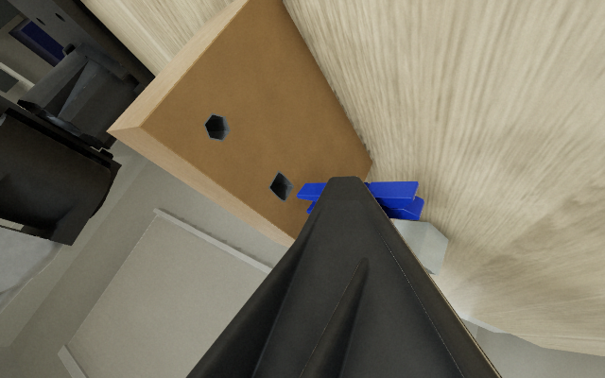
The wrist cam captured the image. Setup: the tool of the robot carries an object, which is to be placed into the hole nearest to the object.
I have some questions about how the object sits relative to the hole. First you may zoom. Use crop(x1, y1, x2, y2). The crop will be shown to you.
crop(230, 100, 430, 300)
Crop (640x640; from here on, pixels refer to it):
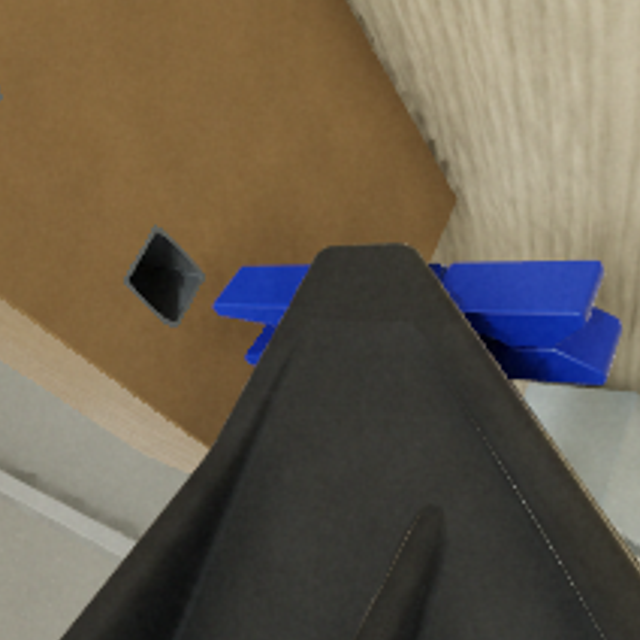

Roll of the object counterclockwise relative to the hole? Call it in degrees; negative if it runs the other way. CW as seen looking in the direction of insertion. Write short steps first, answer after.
Across its leading end, its midline runs from x=225, y=284 to x=261, y=345
Matched to the hole, that would run from x=220, y=293 to x=266, y=336
So it's rolled about 17° clockwise
Final answer: -17

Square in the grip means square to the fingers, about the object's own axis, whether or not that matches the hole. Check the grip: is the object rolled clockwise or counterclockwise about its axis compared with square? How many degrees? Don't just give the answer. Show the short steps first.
Across its leading end, its midline runs from x=225, y=284 to x=261, y=345
Square in the fingers, that would run from x=220, y=293 to x=266, y=336
So it's rolled about 17° clockwise
Final answer: 17° clockwise
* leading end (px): x=243, y=315
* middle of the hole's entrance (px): x=166, y=278
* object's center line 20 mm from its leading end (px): x=375, y=318
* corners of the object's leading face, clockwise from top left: x=240, y=265, x=274, y=325, x=247, y=365, x=210, y=304
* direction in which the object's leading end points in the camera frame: [-0.75, 0.01, 0.67]
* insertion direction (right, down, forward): [-0.72, -0.13, 0.68]
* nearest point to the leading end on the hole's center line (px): x=255, y=295
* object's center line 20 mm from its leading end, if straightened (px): x=372, y=342
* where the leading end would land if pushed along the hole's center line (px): x=154, y=296
